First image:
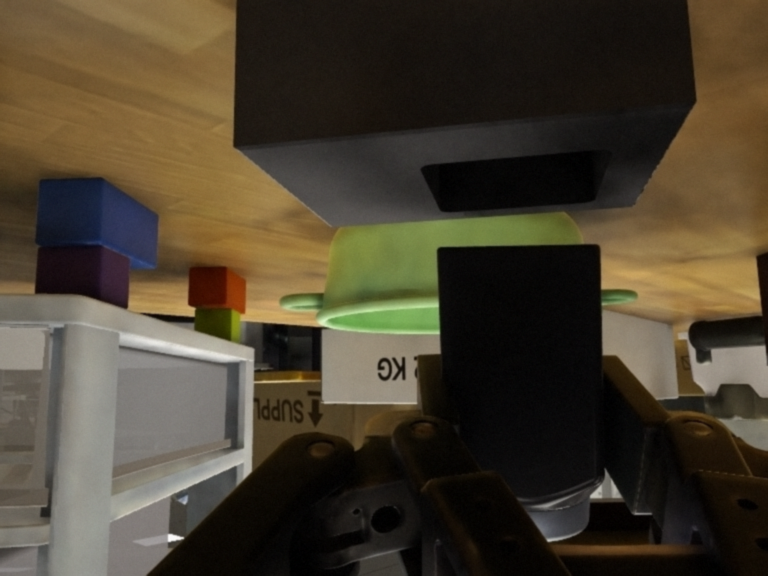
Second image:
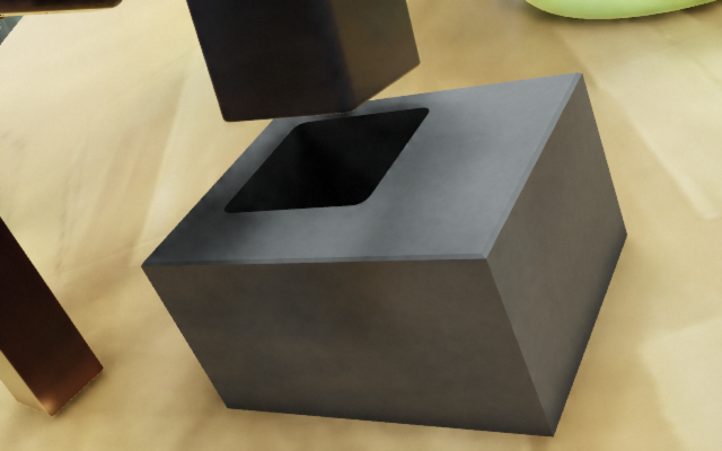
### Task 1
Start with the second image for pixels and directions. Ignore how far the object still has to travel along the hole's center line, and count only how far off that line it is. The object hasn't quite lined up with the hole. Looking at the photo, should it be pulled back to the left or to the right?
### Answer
It should be pulled back to the left.
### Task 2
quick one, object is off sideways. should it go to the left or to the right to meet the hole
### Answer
to the left
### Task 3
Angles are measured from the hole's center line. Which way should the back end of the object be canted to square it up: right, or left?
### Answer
It should be canted left.
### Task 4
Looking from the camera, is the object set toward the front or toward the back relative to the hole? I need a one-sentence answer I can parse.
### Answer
It is set toward the back.
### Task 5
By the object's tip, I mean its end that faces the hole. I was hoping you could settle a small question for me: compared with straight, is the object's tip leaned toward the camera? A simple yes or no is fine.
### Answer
Yes
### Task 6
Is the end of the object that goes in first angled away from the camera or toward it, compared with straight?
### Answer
toward
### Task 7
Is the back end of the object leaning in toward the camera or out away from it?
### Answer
away
